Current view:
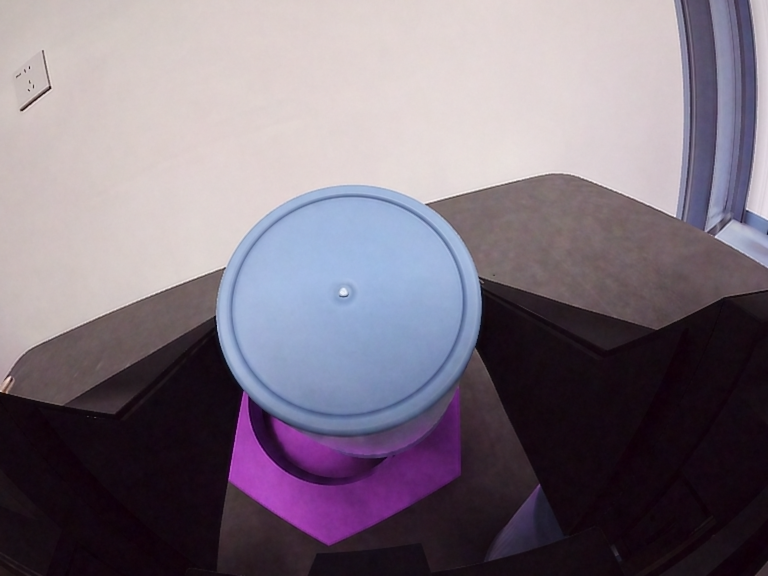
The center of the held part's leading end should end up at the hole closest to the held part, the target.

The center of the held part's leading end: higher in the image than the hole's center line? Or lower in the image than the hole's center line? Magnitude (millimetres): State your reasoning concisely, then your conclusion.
Leading end at (369, 373), hole at (327, 403)
Gap along the axis ≈ 10.3 mm
Pushed straight in, it lands at (370, 375)
Its miss has a component of 28.2 px up in the image
Scale that way ≈ 1.87 px/mm
Offset = 28.2 / 1.87 = 15.1 mm
Final answer: Higher, 15.1 mm
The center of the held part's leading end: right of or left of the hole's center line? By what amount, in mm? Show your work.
Leading end at (369, 373), hole at (327, 403)
Gap along the axis ≈ 10.3 mm
Pushed straight in, it lands at (370, 375)
Its miss has a component of 42.5 px right
Scale that way ≈ 1.89 px/mm
Offset = 42.5 / 1.89 = 22.5 mm
Final answer: Right, 22.5 mm
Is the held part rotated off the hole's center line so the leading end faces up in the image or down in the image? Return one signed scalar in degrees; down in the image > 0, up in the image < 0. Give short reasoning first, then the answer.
Leading end at (369, 373)
50 mm back along its center line: (362, 353)
If it were straight, that would be at (365, 359)
The difference has a component of 6.4 px up in the image
At about 2.74 px/mm, that's 6.4 / 2.74 = 2.3 mm
Its tail end leans asin(2.3 / 50) = 3° that way, so its leading end points down in the image
Final answer: 3
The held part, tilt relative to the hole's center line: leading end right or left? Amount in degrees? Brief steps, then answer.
Leading end at (369, 373)
50 mm back along its center line: (362, 353)
If it were straight, that would be at (365, 359)
The difference has a component of 2.6 px left
At about 2.78 px/mm, that's 2.6 / 2.78 = 0.9 mm
Its tail end leans asin(0.9 / 50) = 1° that way, so its leading end points right
Final answer: Right, 1 degree
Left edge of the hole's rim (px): (248, 398)
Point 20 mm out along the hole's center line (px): (321, 402)
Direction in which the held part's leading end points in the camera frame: [0.01, 0.39, 0.92]
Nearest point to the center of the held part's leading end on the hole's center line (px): (324, 402)
